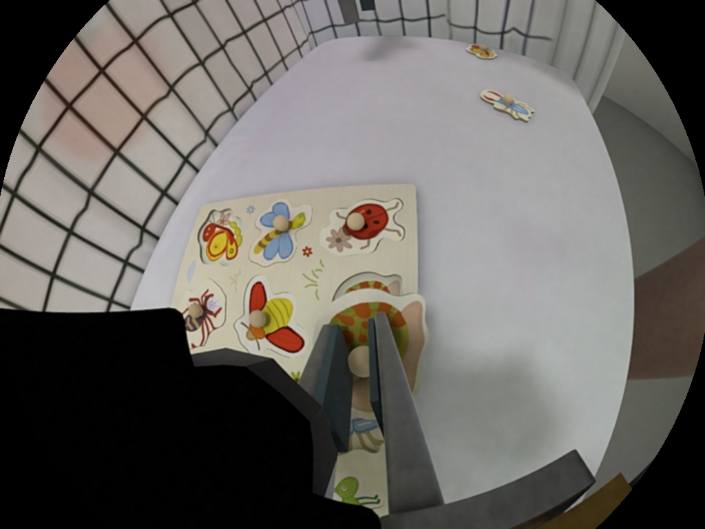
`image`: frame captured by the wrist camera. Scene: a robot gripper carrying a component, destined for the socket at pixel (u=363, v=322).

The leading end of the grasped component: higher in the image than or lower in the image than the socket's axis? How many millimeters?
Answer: Lower, 25.9 mm
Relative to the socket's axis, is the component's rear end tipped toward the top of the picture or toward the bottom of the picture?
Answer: Down
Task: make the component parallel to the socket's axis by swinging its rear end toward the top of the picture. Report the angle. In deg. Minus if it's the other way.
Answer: 21
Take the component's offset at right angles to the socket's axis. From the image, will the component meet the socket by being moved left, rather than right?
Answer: Yes
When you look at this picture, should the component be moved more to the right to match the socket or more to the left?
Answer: left
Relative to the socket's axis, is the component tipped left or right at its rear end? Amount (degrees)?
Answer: Right, 5°
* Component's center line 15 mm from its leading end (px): (363, 381)
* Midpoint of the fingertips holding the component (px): (360, 343)
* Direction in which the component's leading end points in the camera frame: [0.10, -0.01, 0.99]
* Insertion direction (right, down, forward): [0.20, 0.35, 0.91]
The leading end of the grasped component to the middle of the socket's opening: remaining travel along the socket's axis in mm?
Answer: Unclear from nearly end-on: roughly 43 to 60 mm. A side view would help.
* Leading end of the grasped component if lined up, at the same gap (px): (346, 308)
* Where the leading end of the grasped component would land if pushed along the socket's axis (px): (377, 362)
